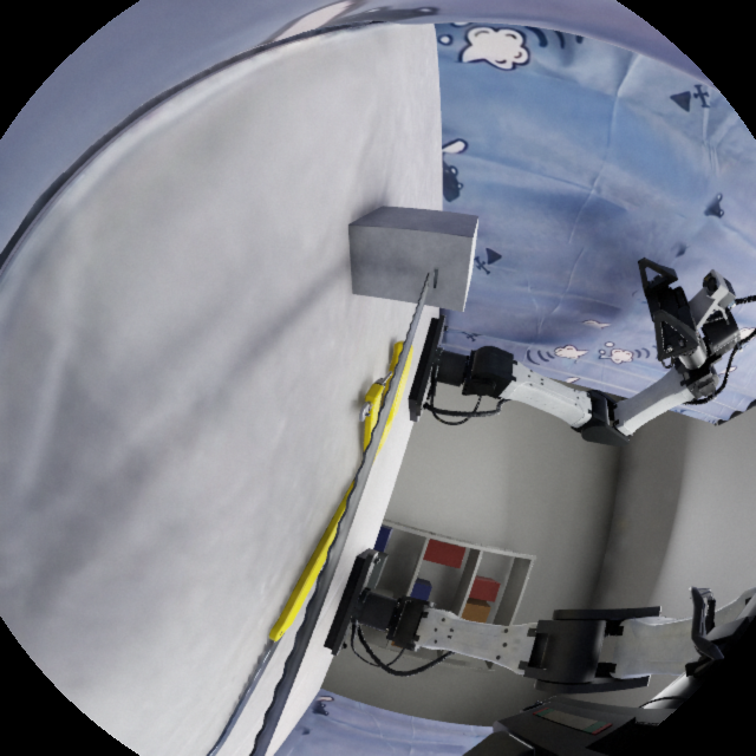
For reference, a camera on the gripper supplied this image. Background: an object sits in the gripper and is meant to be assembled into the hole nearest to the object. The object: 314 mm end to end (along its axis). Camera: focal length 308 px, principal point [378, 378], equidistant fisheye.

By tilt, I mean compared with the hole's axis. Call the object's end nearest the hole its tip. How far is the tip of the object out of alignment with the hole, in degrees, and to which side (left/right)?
4 degrees, left

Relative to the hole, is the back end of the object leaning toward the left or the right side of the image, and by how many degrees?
Toward the right side, 4 degrees

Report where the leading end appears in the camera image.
[429, 278]

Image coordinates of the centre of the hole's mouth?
[435, 278]

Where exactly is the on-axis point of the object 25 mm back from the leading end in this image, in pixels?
[422, 299]

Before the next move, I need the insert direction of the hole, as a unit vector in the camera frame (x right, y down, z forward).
[0.33, -0.64, 0.69]

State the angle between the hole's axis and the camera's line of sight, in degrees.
25

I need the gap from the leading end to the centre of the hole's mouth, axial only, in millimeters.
2.1

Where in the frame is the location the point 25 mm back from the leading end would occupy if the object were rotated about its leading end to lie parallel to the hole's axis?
[419, 298]

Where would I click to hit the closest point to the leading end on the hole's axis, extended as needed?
[434, 280]

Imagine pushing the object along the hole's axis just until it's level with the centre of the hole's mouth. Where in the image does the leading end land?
[430, 276]
